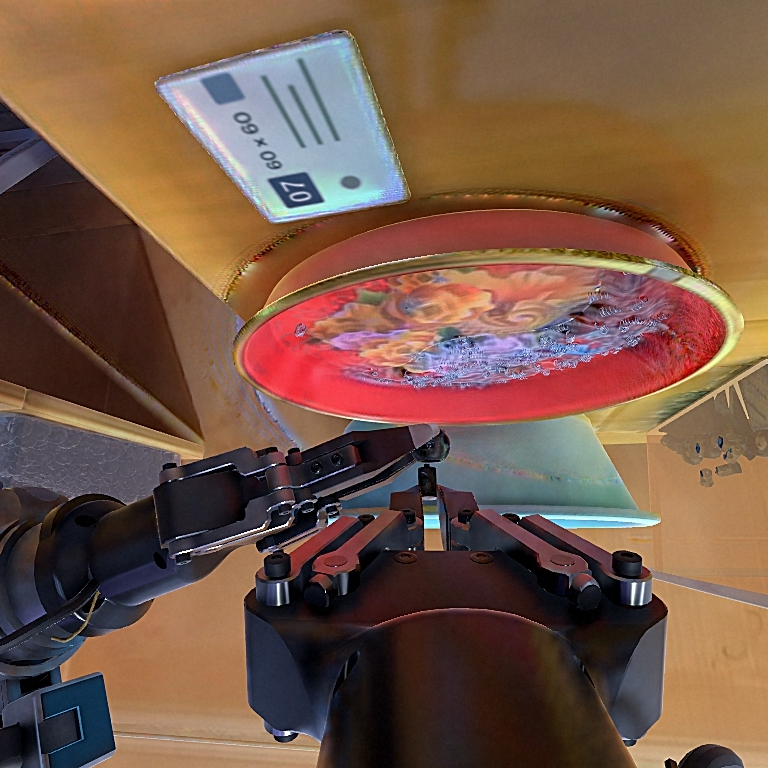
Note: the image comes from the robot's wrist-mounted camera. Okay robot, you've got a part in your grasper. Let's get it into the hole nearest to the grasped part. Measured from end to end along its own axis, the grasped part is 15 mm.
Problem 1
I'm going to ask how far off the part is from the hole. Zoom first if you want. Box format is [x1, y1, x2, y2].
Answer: [380, 420, 480, 520]
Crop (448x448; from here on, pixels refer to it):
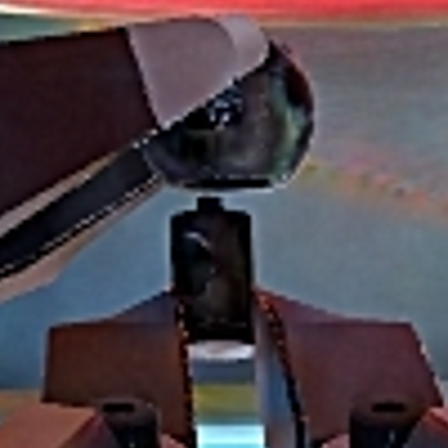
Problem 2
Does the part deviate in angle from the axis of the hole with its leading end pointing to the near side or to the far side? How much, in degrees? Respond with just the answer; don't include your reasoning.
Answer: 7 degrees to the far side
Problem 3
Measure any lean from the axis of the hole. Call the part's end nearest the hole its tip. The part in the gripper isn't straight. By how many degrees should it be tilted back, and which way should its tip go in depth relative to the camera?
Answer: 7°, tip toward the camera
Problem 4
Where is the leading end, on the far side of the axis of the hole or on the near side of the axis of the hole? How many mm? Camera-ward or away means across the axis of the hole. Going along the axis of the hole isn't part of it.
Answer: Hard to tell from this view: somewhere between 5.0 mm to the near side and 9.0 mm to the far side. A closer look or another angle would help.
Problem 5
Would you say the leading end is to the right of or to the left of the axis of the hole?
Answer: left
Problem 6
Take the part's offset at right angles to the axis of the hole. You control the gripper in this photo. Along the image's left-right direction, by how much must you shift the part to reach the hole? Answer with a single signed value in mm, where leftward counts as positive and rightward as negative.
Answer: -1.7 mm
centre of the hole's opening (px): (226, 184)
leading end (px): (209, 198)
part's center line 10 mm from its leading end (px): (213, 297)
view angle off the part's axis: 76 degrees
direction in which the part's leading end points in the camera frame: [0.00, -0.92, 0.40]
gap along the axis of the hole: 1.0 mm
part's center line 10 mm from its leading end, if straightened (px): (212, 299)
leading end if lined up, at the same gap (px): (227, 194)
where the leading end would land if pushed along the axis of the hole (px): (209, 188)
